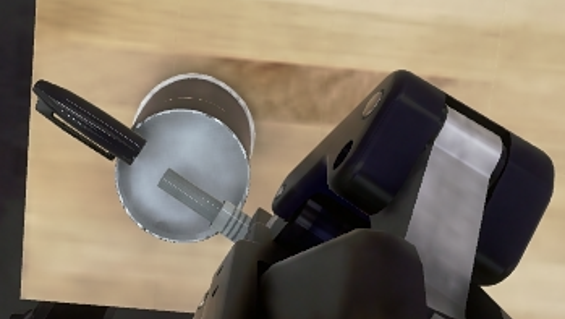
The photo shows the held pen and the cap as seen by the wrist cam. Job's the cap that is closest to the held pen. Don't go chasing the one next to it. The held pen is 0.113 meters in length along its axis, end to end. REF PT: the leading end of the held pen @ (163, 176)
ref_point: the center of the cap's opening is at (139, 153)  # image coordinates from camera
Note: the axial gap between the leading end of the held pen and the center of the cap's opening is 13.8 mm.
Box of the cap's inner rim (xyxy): [131, 143, 146, 163]
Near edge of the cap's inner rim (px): (138, 152)
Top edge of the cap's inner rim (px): (146, 142)
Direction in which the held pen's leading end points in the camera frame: [-0.84, -0.54, 0.09]
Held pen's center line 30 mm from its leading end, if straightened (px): (223, 216)
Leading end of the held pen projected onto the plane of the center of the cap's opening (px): (135, 158)
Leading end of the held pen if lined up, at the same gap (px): (166, 171)
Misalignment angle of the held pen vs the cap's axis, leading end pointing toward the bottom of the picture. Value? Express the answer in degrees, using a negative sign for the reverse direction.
0.0
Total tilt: 8.7°
